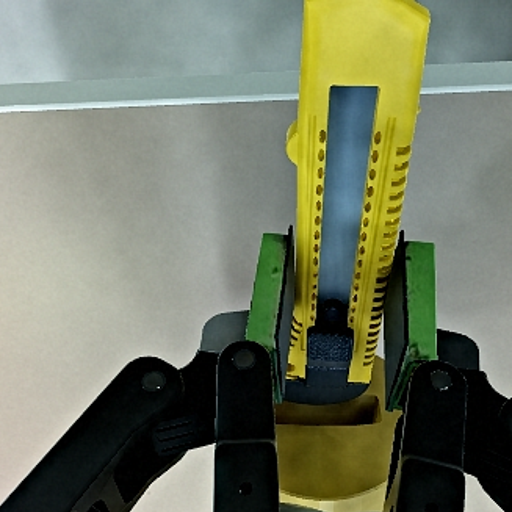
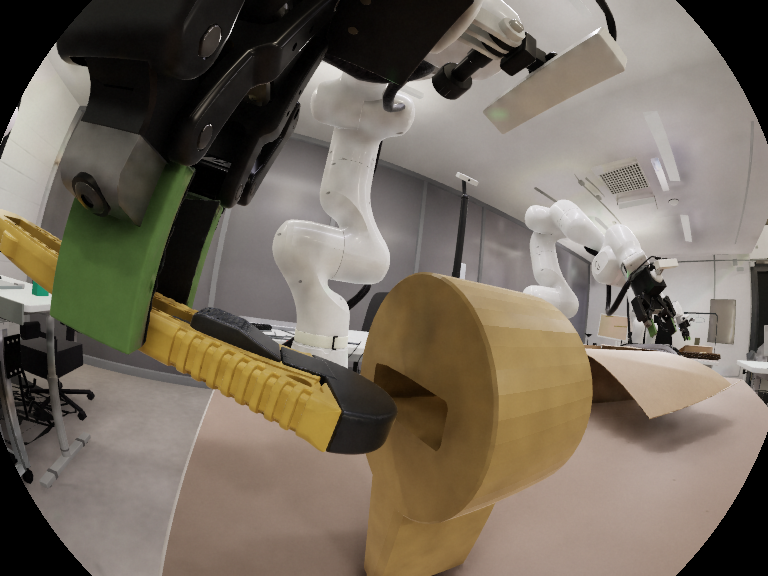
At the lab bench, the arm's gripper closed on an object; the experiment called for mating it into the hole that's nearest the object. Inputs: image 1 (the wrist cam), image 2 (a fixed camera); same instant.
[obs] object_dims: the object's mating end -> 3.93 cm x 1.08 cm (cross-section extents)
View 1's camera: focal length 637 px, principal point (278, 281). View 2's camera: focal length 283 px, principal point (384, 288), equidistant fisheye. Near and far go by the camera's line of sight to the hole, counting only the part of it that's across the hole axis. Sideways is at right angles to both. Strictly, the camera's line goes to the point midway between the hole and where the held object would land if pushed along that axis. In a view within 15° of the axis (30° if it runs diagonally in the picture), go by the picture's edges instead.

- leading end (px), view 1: (311, 394)
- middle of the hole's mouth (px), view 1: (321, 409)
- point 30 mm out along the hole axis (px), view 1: (323, 351)
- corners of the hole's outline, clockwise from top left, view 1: (262, 395), (378, 394), (382, 425), (261, 426)
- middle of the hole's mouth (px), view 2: (401, 398)
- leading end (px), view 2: (384, 409)
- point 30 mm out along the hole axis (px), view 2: (293, 396)
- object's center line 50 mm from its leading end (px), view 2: (192, 346)
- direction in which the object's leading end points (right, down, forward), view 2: [0.85, 0.38, 0.36]
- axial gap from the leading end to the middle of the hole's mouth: 7 mm
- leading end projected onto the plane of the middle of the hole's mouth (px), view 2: (406, 409)
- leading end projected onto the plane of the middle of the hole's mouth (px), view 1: (310, 406)
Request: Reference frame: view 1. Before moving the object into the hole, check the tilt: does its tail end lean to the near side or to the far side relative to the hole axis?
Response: near side
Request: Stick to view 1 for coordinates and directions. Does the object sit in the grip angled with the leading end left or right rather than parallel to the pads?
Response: right
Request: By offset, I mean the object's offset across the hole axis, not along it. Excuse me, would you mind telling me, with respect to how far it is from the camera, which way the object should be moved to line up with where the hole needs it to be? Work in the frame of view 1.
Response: Nearer the camera
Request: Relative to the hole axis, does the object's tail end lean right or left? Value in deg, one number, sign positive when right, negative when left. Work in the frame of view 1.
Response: 0
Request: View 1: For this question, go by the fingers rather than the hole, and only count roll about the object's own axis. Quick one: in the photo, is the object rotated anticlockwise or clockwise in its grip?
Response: It's rotated anticlockwise in its grip.
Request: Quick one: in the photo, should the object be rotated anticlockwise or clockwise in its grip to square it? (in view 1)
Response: It should be rotated clockwise in its grip.
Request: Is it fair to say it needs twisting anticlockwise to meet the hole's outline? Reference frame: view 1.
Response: Yes
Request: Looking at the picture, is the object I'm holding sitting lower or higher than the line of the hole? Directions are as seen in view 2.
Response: lower
